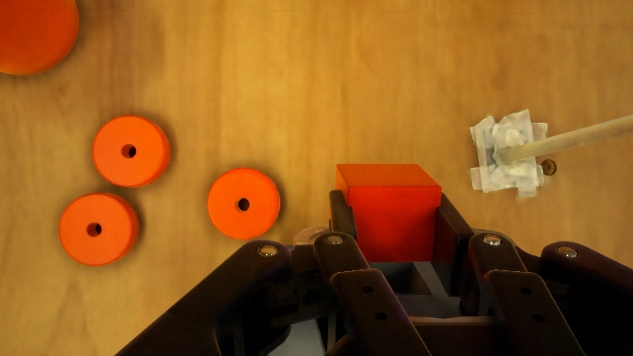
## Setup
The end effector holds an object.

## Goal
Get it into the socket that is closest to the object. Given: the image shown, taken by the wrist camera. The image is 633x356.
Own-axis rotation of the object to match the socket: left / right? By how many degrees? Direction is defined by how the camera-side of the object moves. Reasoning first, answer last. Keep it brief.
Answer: Across its leading end, its midline runs from (338, 244) to (424, 243)
Matched to the socket, that would run from (338, 243) to (424, 243)
So it's rolled about 2° right
Final answer: 2° left
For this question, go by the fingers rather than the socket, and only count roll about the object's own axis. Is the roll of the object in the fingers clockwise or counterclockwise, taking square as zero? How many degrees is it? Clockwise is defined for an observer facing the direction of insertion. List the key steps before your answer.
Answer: Across its leading end, its midline runs from (338, 244) to (424, 243)
Square in the fingers, that would run from (338, 243) to (424, 243)
So it's rolled about 2° counterclockwise
Final answer: 2° counterclockwise
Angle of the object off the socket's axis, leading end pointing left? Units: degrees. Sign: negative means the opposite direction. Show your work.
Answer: Leading end at (381, 243)
20 mm back along its center line: (384, 194)
If it were straight, that would be at (387, 193)
The difference has a component of 2.4 px left
At about 2.68 px/mm, that's 2.4 / 2.68 = 0.9 mm
Its back end leans asin(0.9 / 20) = 3° that way, so its leading end points right
Final answer: -3
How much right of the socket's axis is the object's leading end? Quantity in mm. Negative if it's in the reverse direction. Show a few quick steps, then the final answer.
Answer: Leading end at (381, 243), socket at (379, 274)
Gap along the axis ≈ 15.4 mm
Pushed straight in, it lands at (377, 281)
Its miss has a component of 0.6 px left
Scale that way ≈ 2.52 px/mm
Offset = 0.6 / 2.52 = 0.2 mm
Final answer: -0.2
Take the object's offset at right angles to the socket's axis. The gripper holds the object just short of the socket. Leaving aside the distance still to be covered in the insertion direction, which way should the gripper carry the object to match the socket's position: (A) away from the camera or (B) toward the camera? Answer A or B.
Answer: A
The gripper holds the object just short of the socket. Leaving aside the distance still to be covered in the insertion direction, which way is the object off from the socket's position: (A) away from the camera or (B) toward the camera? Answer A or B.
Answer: B
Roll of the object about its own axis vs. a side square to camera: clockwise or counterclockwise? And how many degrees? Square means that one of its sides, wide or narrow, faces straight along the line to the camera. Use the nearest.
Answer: 13° counterclockwise
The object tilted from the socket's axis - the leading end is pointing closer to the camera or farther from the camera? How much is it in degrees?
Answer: 6° farther
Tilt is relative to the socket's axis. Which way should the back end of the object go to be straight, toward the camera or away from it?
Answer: Away from the camera, by 6°.
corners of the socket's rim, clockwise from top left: (332, 256), (411, 261), (434, 295), (338, 290)
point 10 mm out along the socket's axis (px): (381, 251)
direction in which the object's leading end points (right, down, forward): [-0.01, 0.96, 0.27]
